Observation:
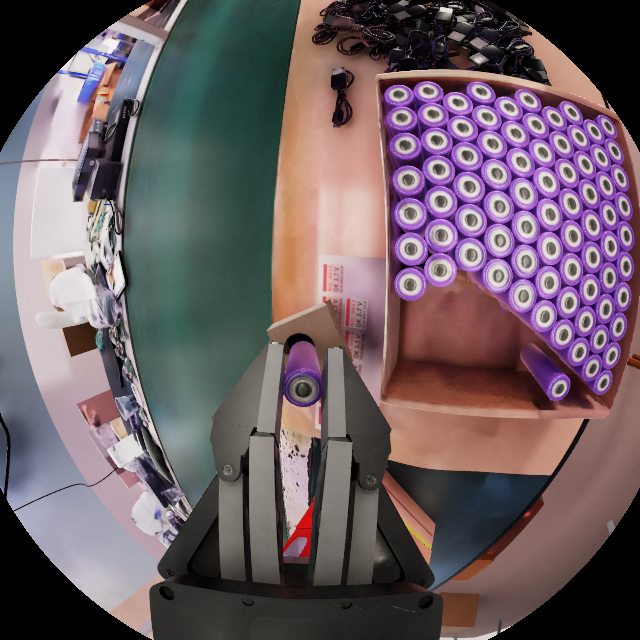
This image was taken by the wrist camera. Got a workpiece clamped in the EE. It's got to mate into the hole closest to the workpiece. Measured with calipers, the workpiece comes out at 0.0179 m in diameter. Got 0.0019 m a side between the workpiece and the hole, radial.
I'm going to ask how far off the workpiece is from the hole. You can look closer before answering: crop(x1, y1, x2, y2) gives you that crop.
crop(240, 300, 340, 400)
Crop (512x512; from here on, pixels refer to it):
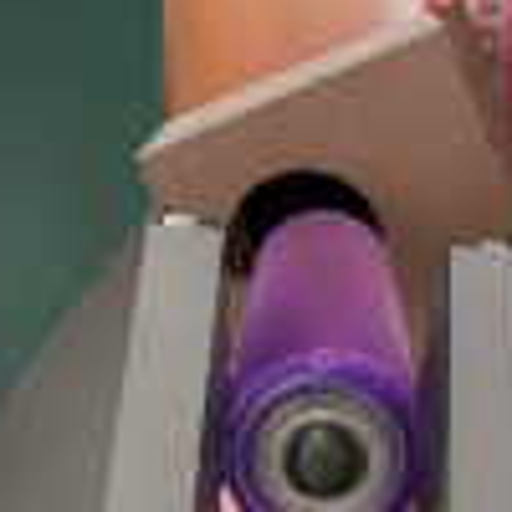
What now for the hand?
Shift the workpiece 2.6 mm left and 2.2 mm up in the image. Then guide it straight in.
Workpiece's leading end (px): (323, 274)
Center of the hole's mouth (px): (304, 247)
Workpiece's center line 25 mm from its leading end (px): (323, 327)
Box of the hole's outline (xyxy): [225, 169, 383, 323]
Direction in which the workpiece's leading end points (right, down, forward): [-0.06, -0.11, 0.99]
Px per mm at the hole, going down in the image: 7.1
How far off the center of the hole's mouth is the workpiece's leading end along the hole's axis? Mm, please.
Hard to tell when looking along the axis: about 0 to 18 mm. A look from the side would settle it.
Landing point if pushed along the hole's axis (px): (323, 263)
